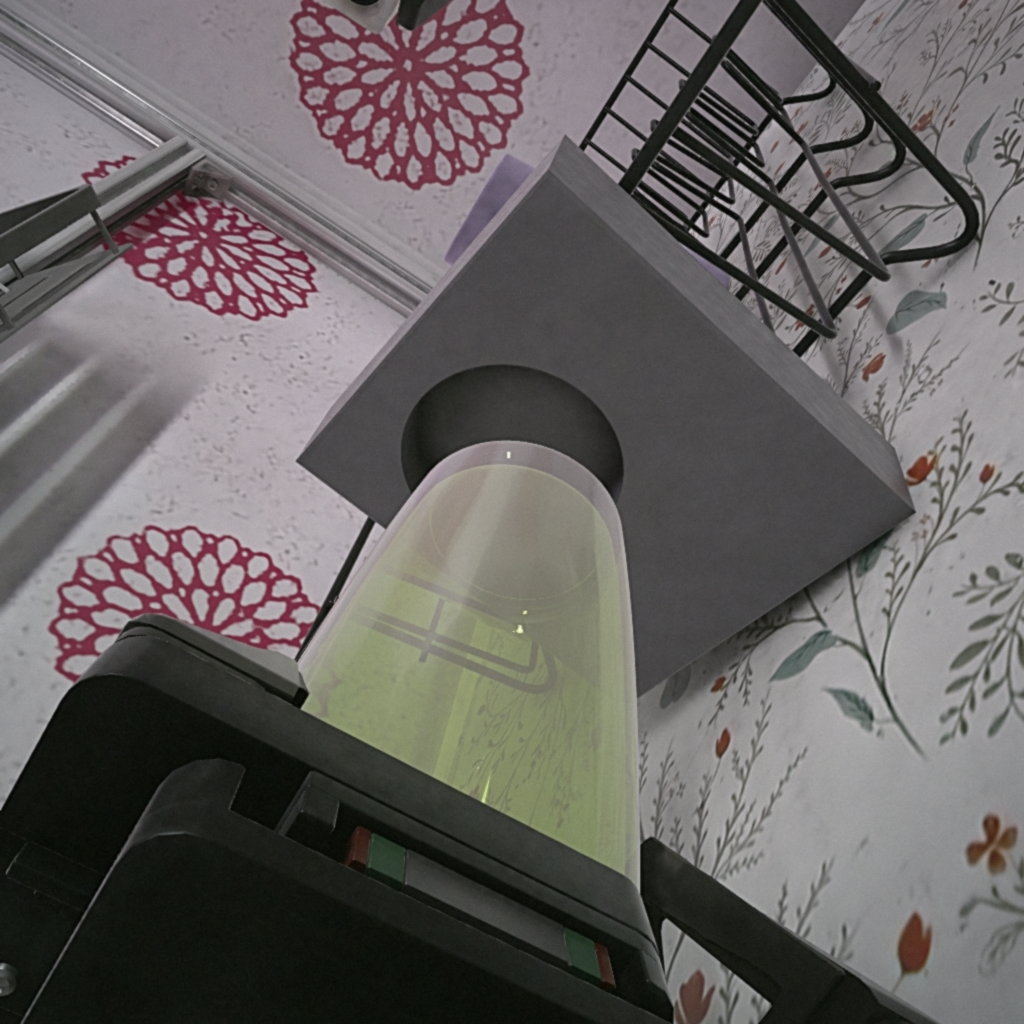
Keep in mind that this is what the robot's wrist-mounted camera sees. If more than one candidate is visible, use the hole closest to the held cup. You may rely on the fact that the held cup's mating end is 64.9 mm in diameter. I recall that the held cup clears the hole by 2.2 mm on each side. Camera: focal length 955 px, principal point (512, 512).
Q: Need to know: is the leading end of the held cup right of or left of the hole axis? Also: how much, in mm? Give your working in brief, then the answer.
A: Leading end at (516, 528), hole at (510, 467)
Gap along the axis ≈ 28.8 mm
Pushed straight in, it lands at (531, 474)
Its miss has a component of 21.9 px right
Scale that way ≈ 3.25 px/mm
Offset = 21.9 / 3.25 = 6.7 mm
Answer: right, 6.7 mm

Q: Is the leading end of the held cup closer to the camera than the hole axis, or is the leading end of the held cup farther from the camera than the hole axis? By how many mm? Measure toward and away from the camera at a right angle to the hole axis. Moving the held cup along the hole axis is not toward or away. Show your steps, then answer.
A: Leading end at (516, 528), hole at (510, 467)
Gap along the axis ≈ 28.8 mm
Pushed straight in, it lands at (531, 474)
Its miss has a component of 1.3 px farther from the camera
Scale that way ≈ 2.73 px/mm
Offset = 1.3 / 2.73 = 0.5 mm
Answer: farther, 0.5 mm

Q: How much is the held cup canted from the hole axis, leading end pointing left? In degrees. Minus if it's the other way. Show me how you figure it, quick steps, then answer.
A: Leading end at (516, 528)
50 mm back along its center line: (485, 649)
If it were straight, that would be at (484, 647)
The difference has a component of 1.0 px right
At about 4.16 px/mm, that's 1.0 / 4.16 = 0.2 mm
Its tail end leans asin(0.2 / 50) = 0° that way
Answer: 0

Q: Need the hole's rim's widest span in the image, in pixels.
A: 225 px

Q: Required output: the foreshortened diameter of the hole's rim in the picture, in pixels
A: 189 px

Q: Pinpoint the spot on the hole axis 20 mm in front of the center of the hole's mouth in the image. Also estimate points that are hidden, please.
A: (499, 503)

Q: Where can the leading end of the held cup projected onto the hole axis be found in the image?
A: (494, 520)
